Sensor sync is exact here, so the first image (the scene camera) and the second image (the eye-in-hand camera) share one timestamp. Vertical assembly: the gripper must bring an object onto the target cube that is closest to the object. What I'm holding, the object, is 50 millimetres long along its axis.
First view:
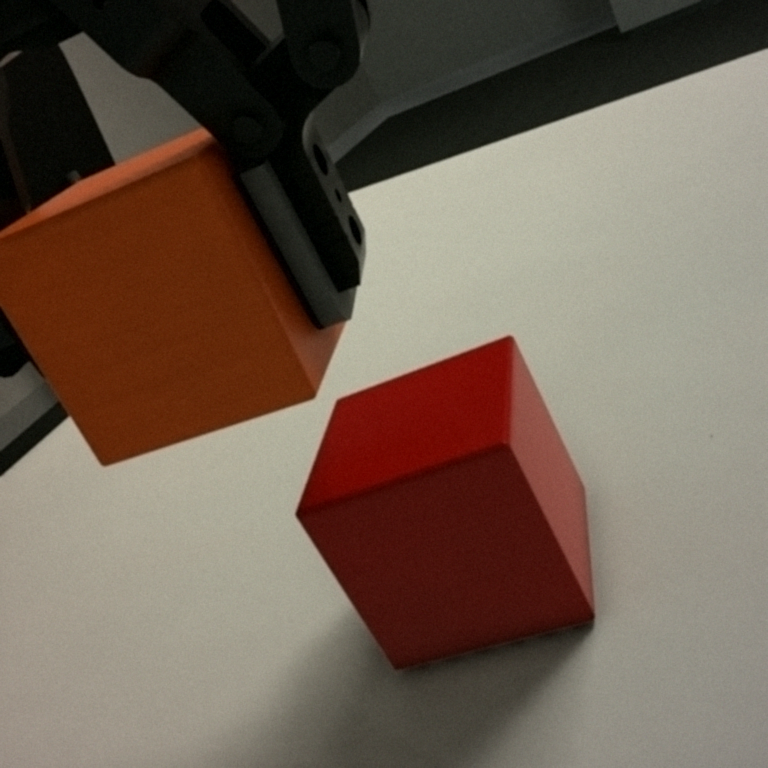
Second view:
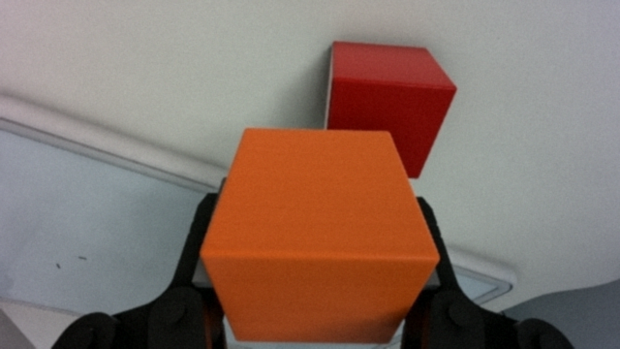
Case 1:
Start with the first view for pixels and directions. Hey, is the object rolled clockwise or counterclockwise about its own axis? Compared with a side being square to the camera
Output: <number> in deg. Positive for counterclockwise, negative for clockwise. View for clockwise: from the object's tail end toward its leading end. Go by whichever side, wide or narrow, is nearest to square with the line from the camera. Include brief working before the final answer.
Across its leading end, its midline runs from (144, 412) to (339, 345)
Square to the camera, that would run from (136, 433) to (337, 328)
So it's rolled about 26° clockwise
So: -26

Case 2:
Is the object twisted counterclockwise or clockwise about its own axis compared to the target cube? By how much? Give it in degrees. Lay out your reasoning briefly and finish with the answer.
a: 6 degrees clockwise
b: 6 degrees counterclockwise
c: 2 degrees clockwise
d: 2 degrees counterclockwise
Across its leading end, its midline runs from (144, 412) to (339, 345)
Matched to the target cube, that would run from (145, 410) to (339, 347)
So it's rolled about 2° counterclockwise
So: d

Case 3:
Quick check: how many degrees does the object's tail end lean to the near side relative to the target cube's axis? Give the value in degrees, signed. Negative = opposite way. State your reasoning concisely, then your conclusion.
If it were straight, the object would be seen about 72° from end-on
It's seen about 72° from end-on
Its tail end leans 72 - 72 = 0°
So: 0
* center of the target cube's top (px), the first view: (409, 417)
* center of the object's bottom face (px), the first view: (238, 380)
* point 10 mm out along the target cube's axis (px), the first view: (389, 382)
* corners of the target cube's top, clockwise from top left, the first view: (335, 398), (512, 332), (507, 442), (291, 514)
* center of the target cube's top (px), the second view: (381, 135)
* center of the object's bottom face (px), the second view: (314, 182)
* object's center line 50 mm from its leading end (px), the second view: (315, 310)
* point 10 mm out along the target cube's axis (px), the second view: (384, 149)
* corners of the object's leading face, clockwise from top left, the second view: (244, 126), (390, 129), (366, 223), (258, 220)
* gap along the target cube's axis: 26.5 mm
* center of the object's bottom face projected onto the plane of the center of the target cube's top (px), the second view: (317, 143)
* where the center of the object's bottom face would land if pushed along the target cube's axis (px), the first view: (296, 472)

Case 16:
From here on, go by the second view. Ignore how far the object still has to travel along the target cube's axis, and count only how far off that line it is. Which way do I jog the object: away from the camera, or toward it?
toward
